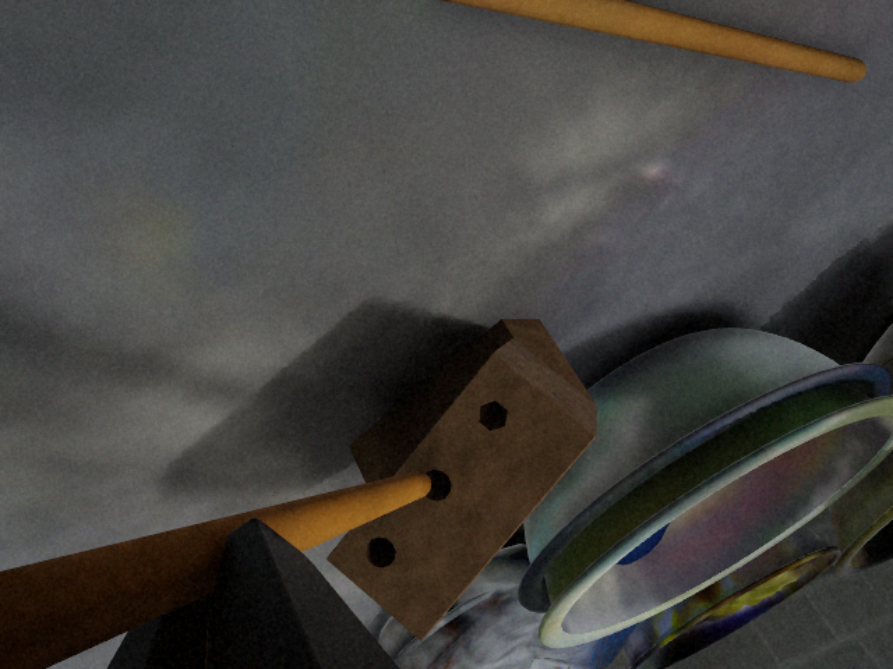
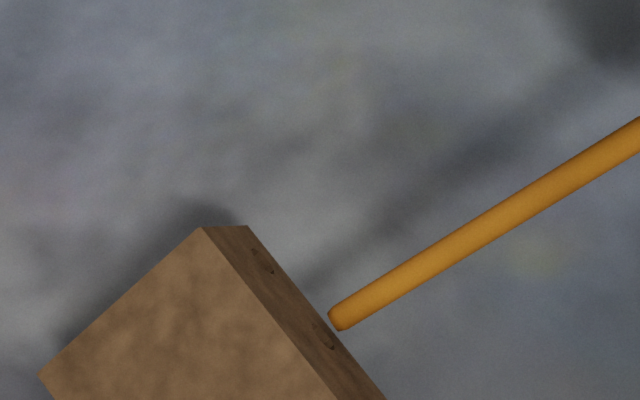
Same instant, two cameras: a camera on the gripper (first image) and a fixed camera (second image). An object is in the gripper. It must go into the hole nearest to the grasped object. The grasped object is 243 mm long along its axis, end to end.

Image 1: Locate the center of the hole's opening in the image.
(435, 485)
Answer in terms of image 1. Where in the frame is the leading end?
(419, 483)
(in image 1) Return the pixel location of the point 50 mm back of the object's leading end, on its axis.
(370, 500)
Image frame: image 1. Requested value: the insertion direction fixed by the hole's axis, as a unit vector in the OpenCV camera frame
[0.17, -0.07, 0.98]
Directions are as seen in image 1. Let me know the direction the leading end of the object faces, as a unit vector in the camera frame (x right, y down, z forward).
[0.16, 0.11, 0.98]
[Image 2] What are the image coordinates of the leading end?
(333, 322)
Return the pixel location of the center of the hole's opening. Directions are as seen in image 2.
(323, 336)
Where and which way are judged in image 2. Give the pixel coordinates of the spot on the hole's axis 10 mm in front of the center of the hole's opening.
(355, 309)
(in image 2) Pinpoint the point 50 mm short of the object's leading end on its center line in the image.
(515, 210)
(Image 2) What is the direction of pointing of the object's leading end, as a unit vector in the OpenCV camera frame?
[-0.84, 0.53, 0.12]
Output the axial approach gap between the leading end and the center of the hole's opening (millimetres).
3 mm
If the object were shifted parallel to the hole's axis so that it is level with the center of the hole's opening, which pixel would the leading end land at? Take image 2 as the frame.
(323, 330)
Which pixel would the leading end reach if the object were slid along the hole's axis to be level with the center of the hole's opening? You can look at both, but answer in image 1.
(422, 480)
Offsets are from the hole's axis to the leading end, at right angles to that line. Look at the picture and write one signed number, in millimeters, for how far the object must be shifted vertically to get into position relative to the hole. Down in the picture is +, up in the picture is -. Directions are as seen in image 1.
+1 mm
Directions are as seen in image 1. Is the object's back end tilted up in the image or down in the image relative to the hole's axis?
Up
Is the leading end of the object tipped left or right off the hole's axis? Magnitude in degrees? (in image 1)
Left, 1°
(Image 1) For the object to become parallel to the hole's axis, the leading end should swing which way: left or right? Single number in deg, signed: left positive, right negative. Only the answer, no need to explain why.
-1
